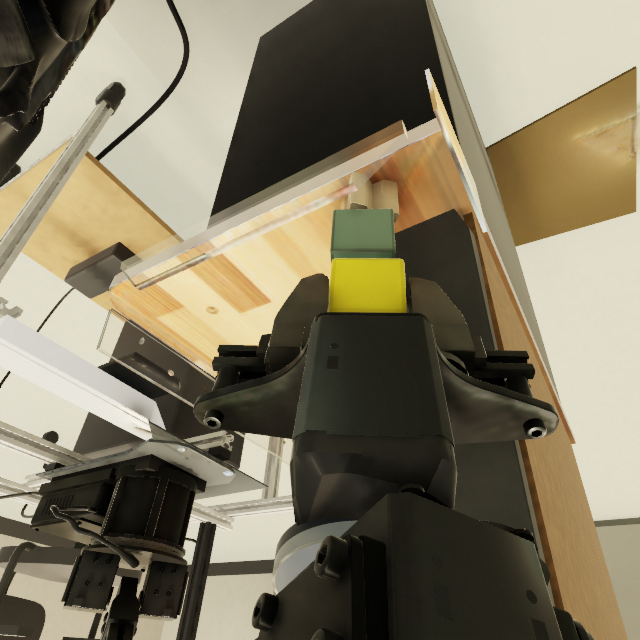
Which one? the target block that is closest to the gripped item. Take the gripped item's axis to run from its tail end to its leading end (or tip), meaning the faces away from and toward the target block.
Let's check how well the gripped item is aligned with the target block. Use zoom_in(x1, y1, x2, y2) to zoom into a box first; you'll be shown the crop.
zoom_in(300, 200, 470, 370)
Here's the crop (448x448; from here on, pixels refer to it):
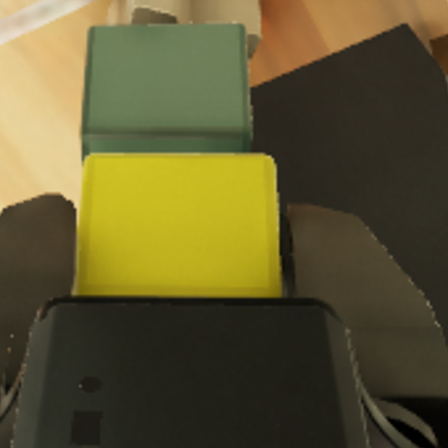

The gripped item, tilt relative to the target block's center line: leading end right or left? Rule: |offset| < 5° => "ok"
ok

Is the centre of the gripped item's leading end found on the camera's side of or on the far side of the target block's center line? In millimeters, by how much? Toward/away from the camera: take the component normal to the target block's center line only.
Far side, 0.8 mm

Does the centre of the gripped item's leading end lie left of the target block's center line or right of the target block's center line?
Right

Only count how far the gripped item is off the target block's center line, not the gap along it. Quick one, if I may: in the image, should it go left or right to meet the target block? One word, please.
left
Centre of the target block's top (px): [164, 195]
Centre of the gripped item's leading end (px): [174, 278]
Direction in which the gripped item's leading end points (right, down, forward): [0.07, -0.79, 0.62]
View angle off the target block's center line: 46°
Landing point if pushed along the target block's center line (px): [174, 198]
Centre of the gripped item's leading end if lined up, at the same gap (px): [164, 275]
